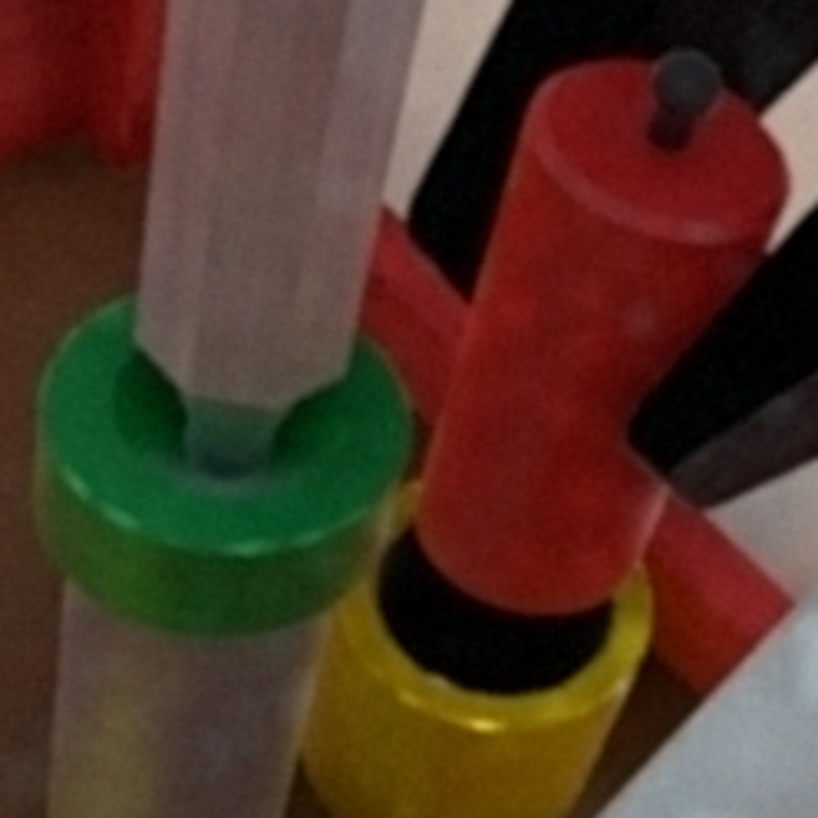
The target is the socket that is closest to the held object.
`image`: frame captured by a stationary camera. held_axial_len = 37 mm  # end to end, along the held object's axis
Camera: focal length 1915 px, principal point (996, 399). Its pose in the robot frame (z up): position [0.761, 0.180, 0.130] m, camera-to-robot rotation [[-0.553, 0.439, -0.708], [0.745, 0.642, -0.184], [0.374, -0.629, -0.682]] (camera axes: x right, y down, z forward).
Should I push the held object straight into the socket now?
Not yet. Tilt the held object's top 4 degrees toward the camera, pivoting on its leading end. Then slide it straight in.
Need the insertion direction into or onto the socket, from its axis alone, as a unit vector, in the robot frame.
[0.00, 0.00, -1.00]
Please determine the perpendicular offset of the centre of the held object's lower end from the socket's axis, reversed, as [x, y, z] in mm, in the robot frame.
[0.6, -0.1, 0.0]
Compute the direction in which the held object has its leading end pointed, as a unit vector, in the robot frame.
[0.06, 0.03, -1.00]
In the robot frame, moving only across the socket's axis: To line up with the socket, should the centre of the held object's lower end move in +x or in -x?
+x
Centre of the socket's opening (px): (499, 591)
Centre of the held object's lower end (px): (528, 530)
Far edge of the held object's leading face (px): (555, 453)
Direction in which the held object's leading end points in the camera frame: [-0.38, 0.67, 0.63]
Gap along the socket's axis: 0.006 m
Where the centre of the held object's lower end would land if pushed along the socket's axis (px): (507, 588)
